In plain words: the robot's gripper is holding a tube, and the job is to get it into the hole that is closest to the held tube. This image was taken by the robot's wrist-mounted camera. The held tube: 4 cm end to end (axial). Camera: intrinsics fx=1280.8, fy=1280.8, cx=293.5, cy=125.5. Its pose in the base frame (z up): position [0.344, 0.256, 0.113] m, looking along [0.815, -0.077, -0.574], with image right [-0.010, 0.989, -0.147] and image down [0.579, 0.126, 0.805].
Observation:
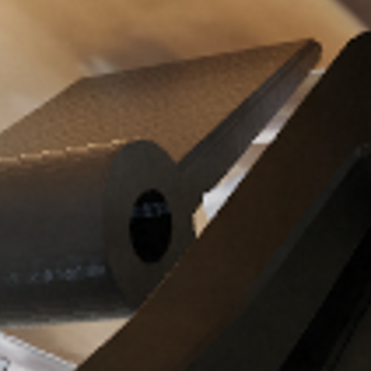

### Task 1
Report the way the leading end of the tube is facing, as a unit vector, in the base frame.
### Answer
[0.43, -0.82, 0.38]
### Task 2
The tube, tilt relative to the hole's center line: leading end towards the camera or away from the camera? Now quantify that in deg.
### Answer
towards, 11 degrees
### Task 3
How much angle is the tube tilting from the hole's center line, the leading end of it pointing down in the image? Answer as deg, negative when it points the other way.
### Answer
19
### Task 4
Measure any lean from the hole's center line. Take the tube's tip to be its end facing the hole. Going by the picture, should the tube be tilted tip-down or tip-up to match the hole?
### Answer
tip-up
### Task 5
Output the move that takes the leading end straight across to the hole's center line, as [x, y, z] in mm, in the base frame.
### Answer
[0.5, 0.2, -0.2]
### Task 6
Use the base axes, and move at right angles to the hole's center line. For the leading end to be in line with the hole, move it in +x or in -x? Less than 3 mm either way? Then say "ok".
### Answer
ok
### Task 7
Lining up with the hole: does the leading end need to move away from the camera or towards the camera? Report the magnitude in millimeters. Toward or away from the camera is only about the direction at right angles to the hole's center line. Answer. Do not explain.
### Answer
away, 0.5 mm
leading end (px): (216, 217)
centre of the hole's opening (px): (151, 226)
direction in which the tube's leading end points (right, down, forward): [-0.87, 0.45, 0.19]
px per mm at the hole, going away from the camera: 5.2
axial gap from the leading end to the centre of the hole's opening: 7.7 mm
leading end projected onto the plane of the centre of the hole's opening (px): (148, 225)
